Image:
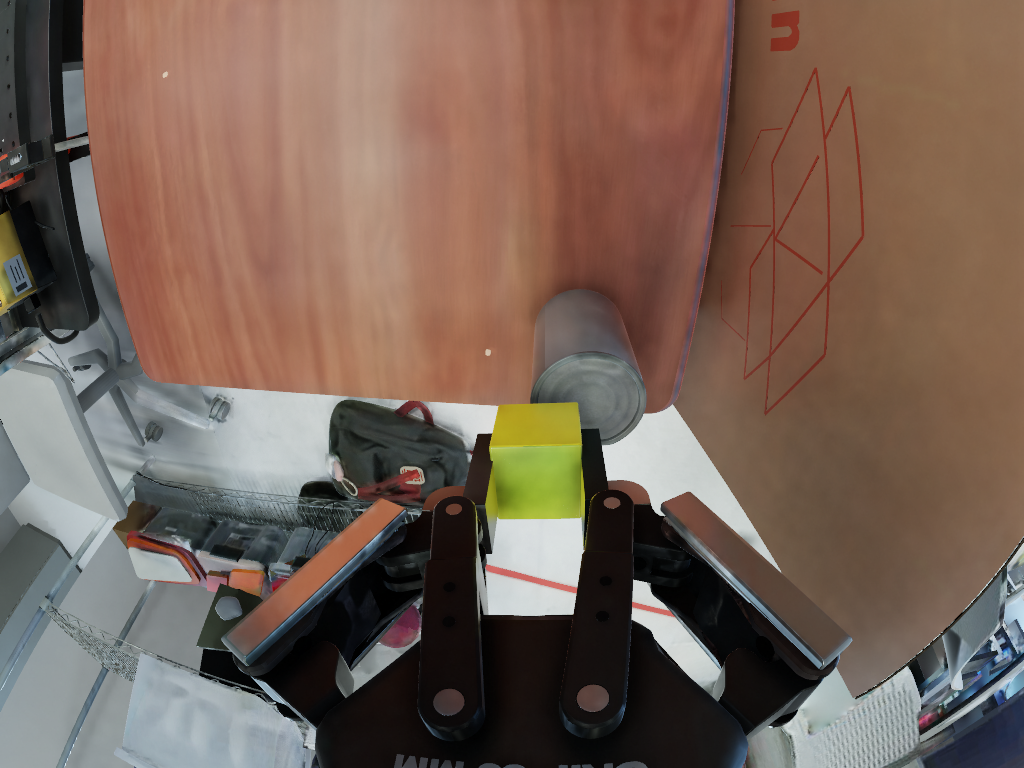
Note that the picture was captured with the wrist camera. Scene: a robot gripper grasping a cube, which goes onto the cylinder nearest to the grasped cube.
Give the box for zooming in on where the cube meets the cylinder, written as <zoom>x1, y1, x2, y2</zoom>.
<zoom>440, 250, 760, 570</zoom>
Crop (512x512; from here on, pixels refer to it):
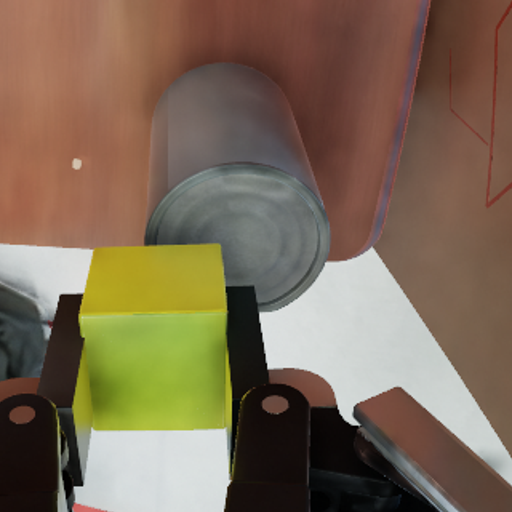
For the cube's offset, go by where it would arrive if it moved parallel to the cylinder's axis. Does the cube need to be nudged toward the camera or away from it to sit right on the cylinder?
Toward it
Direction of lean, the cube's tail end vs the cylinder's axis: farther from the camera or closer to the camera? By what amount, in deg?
closer, 6.6 degrees
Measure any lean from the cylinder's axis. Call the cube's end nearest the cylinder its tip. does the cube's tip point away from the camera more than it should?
yes
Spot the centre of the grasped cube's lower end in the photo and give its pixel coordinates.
[160, 301]
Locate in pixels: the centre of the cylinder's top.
[237, 245]
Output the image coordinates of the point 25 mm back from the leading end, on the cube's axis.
[156, 365]
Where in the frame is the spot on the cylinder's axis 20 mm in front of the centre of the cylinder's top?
[244, 299]
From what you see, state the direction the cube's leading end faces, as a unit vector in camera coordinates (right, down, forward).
[0.08, -0.43, 0.90]
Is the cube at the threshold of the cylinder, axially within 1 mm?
no
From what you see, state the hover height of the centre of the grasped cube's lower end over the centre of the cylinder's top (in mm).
5 mm
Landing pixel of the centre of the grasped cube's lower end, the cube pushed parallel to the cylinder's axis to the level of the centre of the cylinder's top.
[160, 288]
